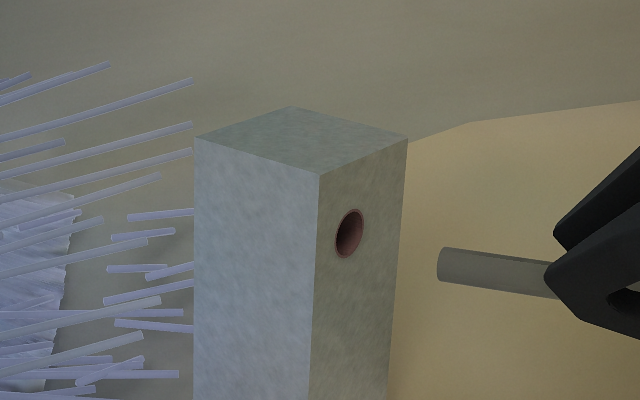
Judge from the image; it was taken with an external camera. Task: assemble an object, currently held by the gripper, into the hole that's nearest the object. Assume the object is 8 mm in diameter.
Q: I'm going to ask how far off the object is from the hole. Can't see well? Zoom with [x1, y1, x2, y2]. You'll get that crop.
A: [320, 70, 640, 390]
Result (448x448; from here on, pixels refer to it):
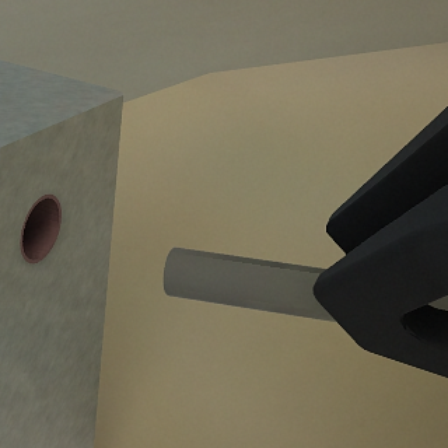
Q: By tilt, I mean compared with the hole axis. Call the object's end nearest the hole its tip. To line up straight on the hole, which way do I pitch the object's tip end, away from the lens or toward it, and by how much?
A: Away from the lens, 9°
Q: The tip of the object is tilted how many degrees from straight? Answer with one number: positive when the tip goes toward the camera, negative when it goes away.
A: +9°
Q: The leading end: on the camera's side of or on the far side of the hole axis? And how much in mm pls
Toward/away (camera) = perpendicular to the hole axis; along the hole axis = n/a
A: 3.3 mm to the far side
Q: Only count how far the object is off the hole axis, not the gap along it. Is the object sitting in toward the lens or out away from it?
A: out
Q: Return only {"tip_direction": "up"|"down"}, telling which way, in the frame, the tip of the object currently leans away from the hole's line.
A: {"tip_direction": "down"}
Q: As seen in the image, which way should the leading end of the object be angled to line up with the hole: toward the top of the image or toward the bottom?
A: top
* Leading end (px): (169, 271)
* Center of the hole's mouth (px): (41, 229)
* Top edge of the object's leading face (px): (173, 246)
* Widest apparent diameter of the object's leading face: 49 px
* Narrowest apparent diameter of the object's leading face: 13 px
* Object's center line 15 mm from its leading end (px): (261, 284)
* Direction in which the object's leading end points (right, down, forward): [-0.91, -0.12, 0.39]
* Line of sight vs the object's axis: 74°
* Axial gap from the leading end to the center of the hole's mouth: 23.5 mm
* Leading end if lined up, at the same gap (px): (161, 269)
